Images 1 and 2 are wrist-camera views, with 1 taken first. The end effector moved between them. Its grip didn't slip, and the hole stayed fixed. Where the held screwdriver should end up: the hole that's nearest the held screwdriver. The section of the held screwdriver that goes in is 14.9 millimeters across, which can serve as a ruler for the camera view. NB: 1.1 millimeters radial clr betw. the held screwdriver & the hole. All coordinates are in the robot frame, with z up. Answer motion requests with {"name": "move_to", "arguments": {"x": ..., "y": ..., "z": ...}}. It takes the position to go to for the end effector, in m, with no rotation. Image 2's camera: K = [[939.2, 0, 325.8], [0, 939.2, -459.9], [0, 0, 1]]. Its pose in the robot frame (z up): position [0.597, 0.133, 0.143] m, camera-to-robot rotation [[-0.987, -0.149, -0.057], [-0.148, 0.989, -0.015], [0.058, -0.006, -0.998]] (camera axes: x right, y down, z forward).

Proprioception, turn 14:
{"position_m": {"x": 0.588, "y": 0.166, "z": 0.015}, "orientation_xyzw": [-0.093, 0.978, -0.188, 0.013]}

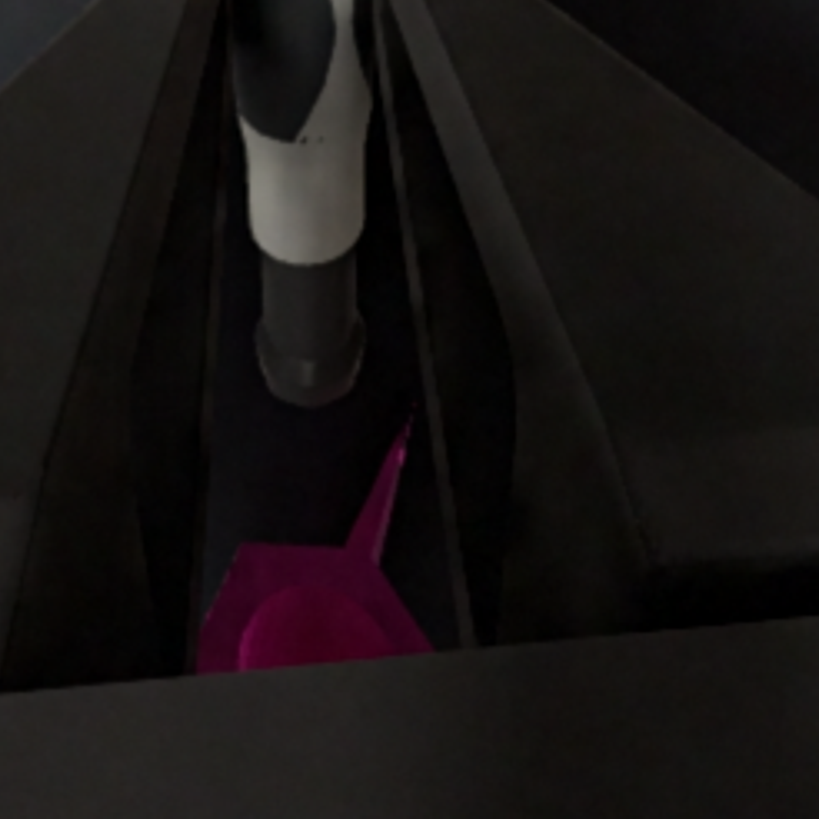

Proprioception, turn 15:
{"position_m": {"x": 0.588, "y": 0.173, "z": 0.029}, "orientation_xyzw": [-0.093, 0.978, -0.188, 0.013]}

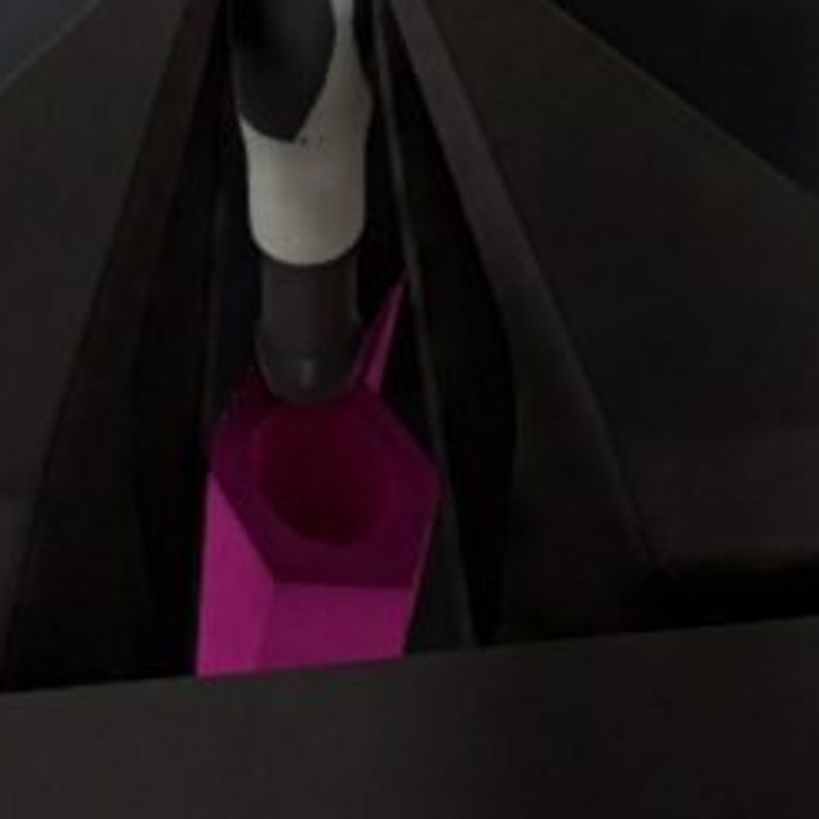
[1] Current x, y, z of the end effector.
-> {"x": 0.588, "y": 0.173, "z": 0.029}
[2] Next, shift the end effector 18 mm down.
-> {"name": "move_to", "arguments": {"x": 0.588, "y": 0.173, "z": 0.011}}
